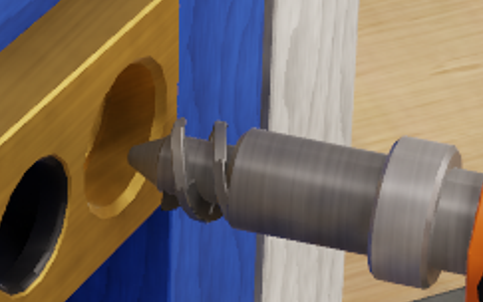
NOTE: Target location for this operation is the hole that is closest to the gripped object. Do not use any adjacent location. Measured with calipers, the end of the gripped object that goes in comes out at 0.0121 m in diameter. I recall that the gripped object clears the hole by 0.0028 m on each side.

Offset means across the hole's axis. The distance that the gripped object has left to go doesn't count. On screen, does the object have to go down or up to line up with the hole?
Up

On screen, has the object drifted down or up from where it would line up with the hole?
Down

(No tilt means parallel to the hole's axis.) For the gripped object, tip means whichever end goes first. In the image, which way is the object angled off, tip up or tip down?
Tip down

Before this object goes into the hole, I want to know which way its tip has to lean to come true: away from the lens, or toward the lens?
Away from the lens
